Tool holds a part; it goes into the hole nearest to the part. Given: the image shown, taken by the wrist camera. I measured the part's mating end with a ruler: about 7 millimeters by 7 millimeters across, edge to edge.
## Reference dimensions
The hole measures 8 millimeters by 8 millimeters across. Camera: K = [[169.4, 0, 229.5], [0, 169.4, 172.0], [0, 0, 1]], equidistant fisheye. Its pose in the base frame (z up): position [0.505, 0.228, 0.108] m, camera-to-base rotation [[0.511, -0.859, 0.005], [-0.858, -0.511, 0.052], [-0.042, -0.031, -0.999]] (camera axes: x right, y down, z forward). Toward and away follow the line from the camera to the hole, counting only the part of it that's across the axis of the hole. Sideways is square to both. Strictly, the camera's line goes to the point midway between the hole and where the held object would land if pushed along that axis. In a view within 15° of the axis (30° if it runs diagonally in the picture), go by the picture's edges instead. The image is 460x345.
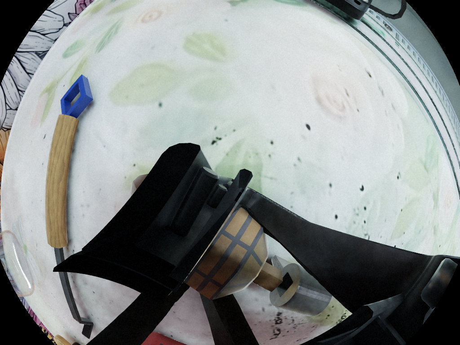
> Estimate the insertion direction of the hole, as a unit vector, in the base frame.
[0.00, -1.00, 0.00]

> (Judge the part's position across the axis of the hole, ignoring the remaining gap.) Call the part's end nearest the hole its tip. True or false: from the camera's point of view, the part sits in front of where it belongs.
False

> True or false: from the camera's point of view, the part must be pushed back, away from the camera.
False

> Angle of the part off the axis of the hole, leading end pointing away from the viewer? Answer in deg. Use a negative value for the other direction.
-6

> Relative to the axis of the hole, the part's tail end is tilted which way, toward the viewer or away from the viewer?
Away

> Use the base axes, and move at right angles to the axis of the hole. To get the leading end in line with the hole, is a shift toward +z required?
Yes

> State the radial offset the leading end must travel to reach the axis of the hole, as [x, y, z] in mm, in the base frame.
[1.0, 0.0, 2.1]

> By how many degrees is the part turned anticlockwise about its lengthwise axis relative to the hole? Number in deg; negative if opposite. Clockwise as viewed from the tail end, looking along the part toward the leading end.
-9

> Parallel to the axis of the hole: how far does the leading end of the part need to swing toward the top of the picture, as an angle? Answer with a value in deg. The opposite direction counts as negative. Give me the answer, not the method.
5
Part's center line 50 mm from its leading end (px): (170, 211)
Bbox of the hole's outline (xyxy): [275, 271, 293, 297]
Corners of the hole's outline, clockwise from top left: (287, 271), (293, 282), (280, 297), (275, 285)
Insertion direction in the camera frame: [0.86, 0.51, -0.05]
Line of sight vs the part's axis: 68°
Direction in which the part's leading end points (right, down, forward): [0.83, 0.52, -0.19]
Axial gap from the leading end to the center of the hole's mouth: 2.0 mm
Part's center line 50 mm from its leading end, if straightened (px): (161, 217)
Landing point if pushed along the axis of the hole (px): (281, 283)
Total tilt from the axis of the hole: 8°
